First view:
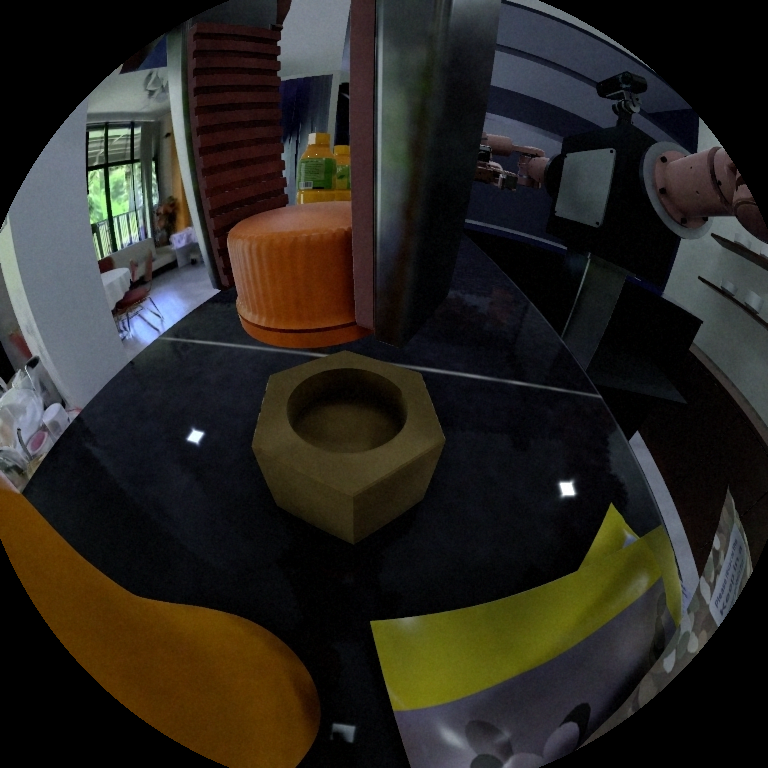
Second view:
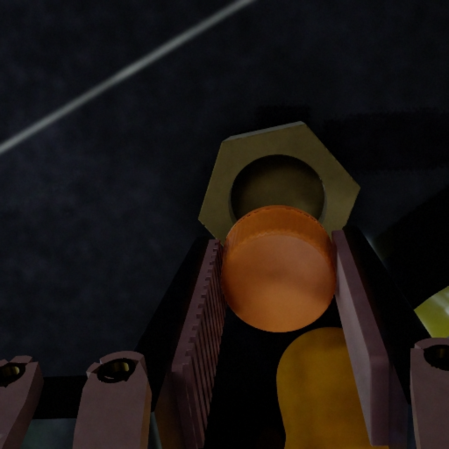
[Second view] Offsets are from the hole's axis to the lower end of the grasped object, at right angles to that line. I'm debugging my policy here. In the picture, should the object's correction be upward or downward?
Upward

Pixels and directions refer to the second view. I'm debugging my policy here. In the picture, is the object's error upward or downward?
Downward

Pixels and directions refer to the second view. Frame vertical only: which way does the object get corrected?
Toward the top

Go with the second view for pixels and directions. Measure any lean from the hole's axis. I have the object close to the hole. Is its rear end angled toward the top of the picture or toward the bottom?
Bottom

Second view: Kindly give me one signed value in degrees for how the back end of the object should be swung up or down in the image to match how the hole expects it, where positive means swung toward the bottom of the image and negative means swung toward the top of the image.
-6°
